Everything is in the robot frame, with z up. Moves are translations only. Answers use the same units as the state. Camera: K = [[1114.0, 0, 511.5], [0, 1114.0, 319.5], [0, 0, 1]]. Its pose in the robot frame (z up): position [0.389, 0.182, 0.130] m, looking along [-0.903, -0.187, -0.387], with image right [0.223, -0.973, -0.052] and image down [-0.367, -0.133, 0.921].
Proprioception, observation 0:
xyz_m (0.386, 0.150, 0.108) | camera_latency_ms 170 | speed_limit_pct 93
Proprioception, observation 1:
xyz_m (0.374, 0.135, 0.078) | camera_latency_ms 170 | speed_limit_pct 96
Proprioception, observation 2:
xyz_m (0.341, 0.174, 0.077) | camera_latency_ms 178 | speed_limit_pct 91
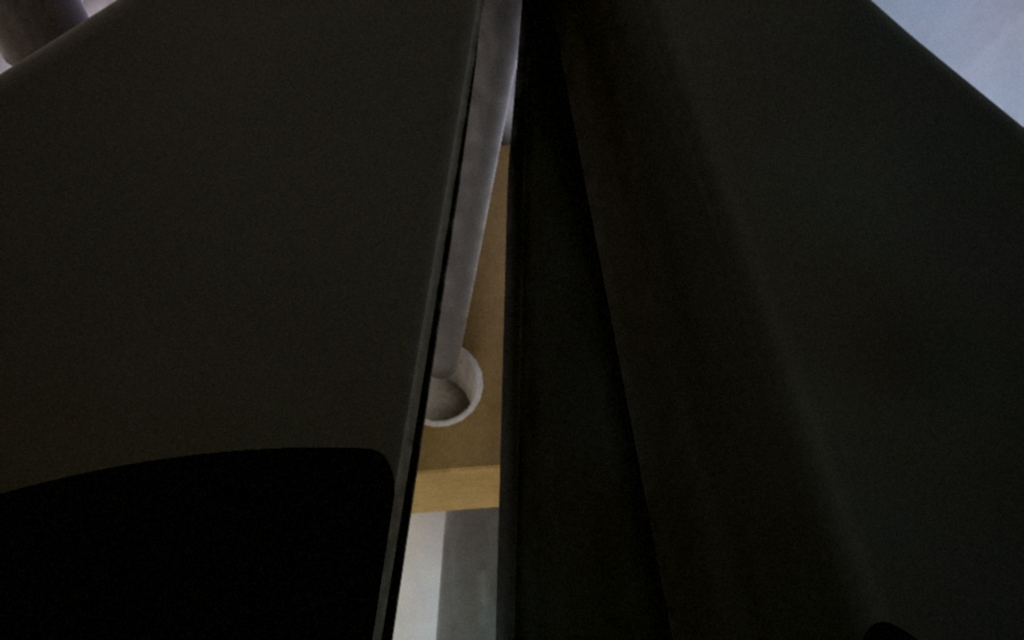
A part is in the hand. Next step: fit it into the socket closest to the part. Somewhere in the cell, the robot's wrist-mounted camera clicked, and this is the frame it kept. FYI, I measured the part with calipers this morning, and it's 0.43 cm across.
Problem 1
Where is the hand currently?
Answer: (0.341, 0.174, 0.077)

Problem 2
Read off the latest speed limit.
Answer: 91%

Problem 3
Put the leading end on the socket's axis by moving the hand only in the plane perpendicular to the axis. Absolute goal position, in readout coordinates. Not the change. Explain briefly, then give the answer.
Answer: Now at (0.341, 0.174, 0.077)
Move by (0.000, 0.000, 0.002)
x: 0.341 + 0.000 = 0.341
y: 0.174 + 0.000 = 0.174
z: 0.077 + 0.002 = 0.079
Answer: (0.341, 0.174, 0.079)

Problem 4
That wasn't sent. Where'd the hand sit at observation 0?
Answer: (0.386, 0.150, 0.108)
